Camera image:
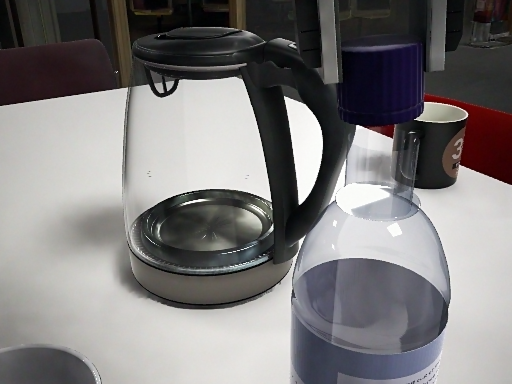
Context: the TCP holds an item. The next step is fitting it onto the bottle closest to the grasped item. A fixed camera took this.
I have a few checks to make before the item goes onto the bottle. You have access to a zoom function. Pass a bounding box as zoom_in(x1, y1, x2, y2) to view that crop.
zoom_in(250, 20, 500, 270)
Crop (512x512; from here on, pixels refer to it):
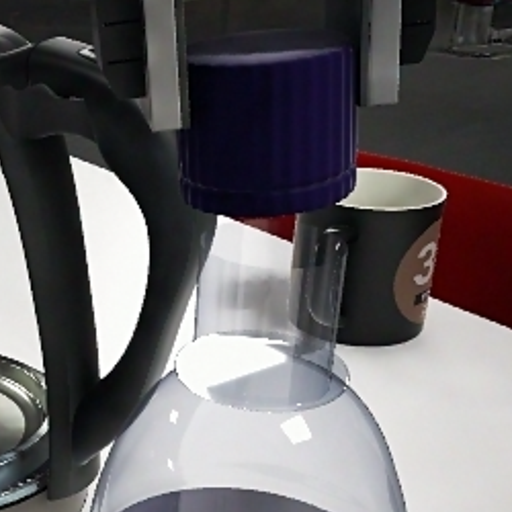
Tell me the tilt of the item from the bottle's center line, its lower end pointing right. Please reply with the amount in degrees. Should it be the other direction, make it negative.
6
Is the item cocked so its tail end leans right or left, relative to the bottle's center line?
left
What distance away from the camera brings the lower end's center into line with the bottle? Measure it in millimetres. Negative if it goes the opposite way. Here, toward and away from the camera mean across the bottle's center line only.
-6
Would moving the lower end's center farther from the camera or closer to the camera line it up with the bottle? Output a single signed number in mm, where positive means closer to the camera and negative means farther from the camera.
6
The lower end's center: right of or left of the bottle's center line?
left
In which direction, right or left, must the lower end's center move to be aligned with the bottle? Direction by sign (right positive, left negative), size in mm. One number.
2
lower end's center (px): x=266, y=190
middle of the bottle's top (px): x=261, y=364
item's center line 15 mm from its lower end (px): x=264, y=105
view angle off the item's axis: 72 degrees
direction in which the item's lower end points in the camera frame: [0.13, 0.89, 0.43]
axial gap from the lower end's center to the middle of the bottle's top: 31 mm
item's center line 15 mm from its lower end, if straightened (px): x=274, y=104
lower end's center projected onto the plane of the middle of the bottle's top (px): x=251, y=350
